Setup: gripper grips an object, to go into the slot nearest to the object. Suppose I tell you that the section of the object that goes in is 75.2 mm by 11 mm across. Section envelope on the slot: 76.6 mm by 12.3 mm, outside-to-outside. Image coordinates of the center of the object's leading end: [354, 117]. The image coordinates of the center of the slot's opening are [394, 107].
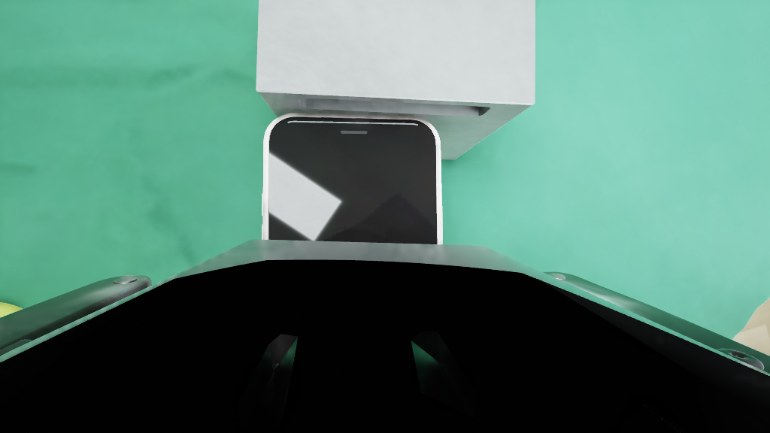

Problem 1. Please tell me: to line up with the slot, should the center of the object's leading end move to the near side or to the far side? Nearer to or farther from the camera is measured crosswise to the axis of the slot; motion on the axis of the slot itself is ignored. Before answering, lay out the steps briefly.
Leading end at [354, 117], slot at [394, 107]
Gap along the axis ≈ 1.2 mm
Pushed straight in, it lands at [354, 114]
Its miss has a component of 7.8 px to the far side
Scale that way ≈ 0.82 px/mm
Offset = 7.8 / 0.82 = 9.5 mm
=> Near side
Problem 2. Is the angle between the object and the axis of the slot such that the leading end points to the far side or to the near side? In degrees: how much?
1° to the far side
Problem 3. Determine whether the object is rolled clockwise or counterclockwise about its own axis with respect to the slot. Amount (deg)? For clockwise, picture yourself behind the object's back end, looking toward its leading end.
1° clockwise
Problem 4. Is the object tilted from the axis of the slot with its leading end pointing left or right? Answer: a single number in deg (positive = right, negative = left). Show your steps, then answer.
Leading end at [354, 117]
30 mm back along its center line: [354, 185]
If it were straight, that would be at [352, 185]
The difference has a component of 1.4 px right
At about 2.33 px/mm, that's 1.4 / 2.33 = 0.6 mm
Its back end leans asin(0.6 / 30) = 1° that way, so its leading end points left
=> -1
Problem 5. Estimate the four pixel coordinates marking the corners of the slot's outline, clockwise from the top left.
[298, 97], [492, 106], [481, 116], [303, 109]
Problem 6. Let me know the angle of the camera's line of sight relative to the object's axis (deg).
71
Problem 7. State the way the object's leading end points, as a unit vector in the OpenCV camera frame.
[0.00, -1.00, 0.04]
